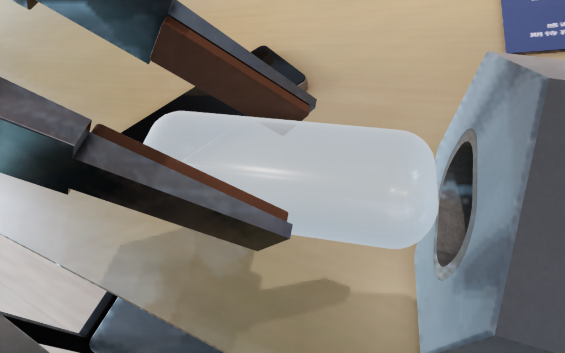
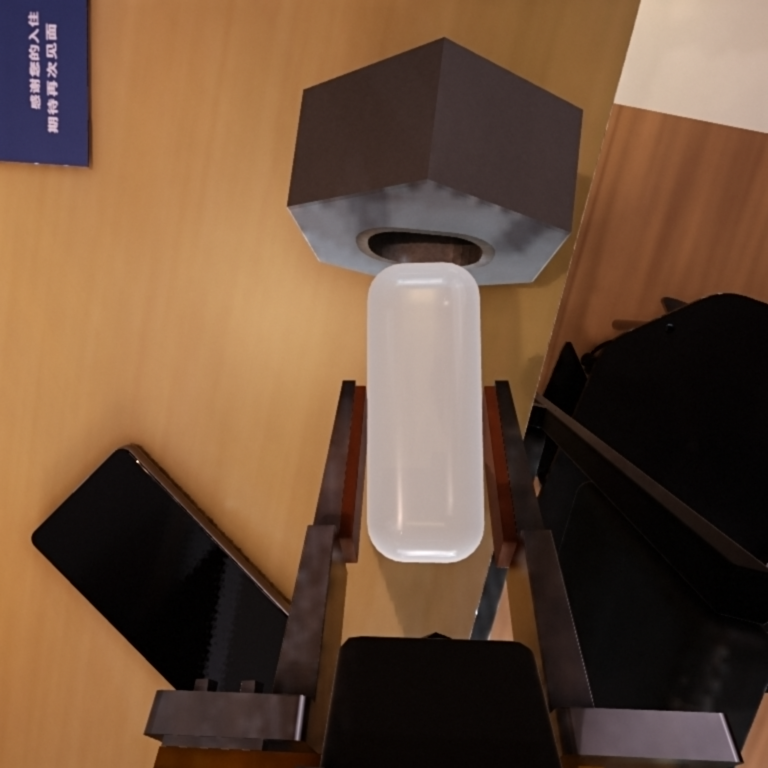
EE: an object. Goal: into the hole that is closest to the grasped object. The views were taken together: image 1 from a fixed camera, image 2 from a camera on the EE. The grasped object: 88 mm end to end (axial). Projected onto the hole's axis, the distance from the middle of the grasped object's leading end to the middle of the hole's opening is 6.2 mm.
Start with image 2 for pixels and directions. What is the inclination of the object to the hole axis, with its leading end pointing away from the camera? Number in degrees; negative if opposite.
1
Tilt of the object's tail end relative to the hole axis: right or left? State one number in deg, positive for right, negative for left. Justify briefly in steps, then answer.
Leading end at (422, 266)
50 mm back along its center line: (424, 429)
If it were straight, that would be at (403, 427)
The difference has a component of 20.8 px right
At about 3.33 px/mm, that's 20.8 / 3.33 = 6.2 mm
Its tail end leans asin(6.2 / 50) = 7° that way, so its leading end points left
Answer: 7
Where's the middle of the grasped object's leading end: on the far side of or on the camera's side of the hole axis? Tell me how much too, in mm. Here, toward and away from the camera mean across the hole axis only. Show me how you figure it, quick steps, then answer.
Image 2: leading end at (422, 266), hole at (424, 250)
Image 1: leading end at (433, 192), hole at (453, 202)
Let g be the gap along the axis, d the offset away from image 2's camera, and s the offset to the right in image 2
s ≈ 0.0 mm
In image 2 it looks 4.8 mm out along the axis: 0.94 g + 0.34 d = 4.8
In image 1 it looks -1.6 mm across the axis (down is positive): 0.52 d + 0.85 s = -1.6
Solving: g = 6.2 mm, d = -3.1 mm
Answer: camera's side, 3.1 mm
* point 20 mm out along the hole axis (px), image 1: (381, 187)
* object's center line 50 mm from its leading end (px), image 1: (261, 173)
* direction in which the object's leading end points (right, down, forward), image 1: [0.98, 0.11, -0.16]
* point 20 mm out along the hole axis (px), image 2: (417, 312)
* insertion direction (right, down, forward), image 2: [0.12, -0.99, 0.08]
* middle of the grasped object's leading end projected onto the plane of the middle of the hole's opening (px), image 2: (425, 247)
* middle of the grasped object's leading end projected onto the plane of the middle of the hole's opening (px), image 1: (457, 197)
